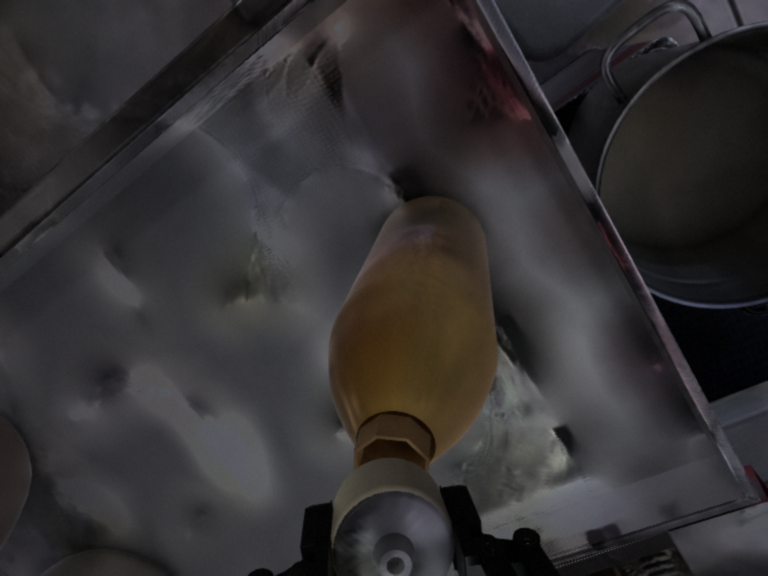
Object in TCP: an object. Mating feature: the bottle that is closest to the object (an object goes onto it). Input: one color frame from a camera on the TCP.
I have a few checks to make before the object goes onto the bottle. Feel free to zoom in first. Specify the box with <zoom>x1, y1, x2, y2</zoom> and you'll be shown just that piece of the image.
<zoom>240, 316, 500, 576</zoom>
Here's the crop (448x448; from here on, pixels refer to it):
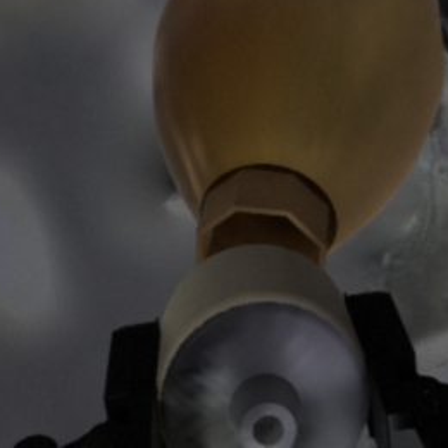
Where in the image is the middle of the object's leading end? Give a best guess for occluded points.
[255, 335]
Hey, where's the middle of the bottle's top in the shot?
[260, 260]
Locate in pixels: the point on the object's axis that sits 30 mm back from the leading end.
[266, 425]
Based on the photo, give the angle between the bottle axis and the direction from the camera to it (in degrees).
43°
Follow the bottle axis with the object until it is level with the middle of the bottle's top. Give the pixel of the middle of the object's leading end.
[270, 240]
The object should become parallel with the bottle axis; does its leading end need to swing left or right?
right
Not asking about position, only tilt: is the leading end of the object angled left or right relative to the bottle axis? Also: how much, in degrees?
left, 7°
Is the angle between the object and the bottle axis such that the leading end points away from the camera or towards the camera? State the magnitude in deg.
away, 23°
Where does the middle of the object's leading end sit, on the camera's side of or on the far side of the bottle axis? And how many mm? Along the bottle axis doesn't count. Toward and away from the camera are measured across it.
camera's side, 6.4 mm
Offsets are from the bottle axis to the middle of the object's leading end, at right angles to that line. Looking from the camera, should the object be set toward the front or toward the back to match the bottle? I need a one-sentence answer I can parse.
It should be set toward the back.
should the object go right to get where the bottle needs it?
no
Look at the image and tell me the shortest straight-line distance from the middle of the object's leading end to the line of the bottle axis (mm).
6.6 mm
